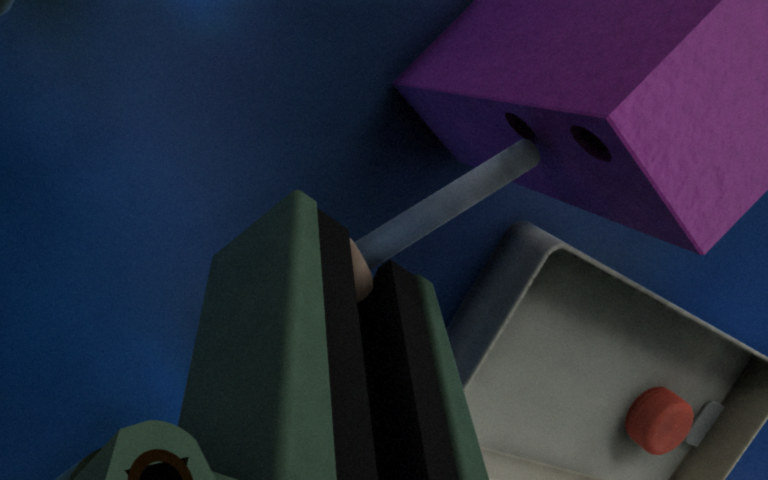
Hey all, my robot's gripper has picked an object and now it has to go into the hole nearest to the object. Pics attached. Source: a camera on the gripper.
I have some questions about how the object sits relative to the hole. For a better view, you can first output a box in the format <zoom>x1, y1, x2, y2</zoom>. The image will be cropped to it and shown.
<zoom>400, 50, 630, 280</zoom>
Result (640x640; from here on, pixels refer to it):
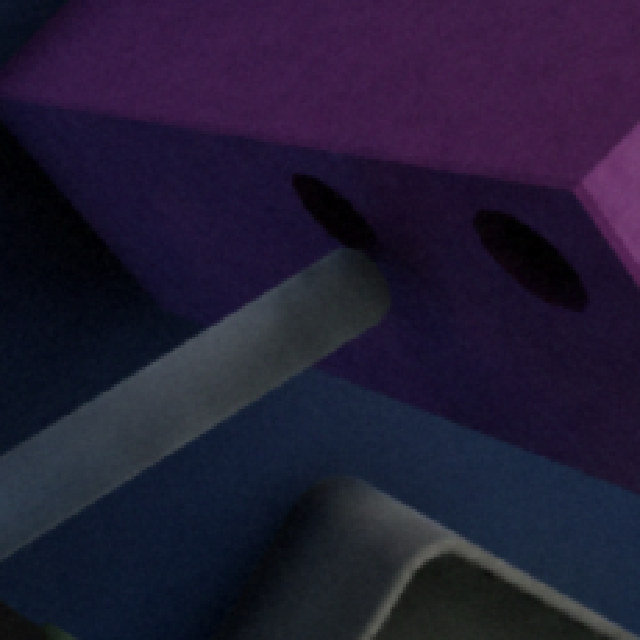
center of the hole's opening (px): [336, 216]
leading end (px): [370, 278]
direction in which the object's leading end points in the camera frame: [0.85, -0.51, 0.17]
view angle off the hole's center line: 73°
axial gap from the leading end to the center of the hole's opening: 1.8 mm
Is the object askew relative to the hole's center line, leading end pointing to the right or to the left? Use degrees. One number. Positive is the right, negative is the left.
+14
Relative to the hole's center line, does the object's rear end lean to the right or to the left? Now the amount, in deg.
left, 14°
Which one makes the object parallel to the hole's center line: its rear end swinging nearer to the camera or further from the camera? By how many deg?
further, 9°
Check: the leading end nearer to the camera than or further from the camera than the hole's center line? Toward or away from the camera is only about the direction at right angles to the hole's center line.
nearer
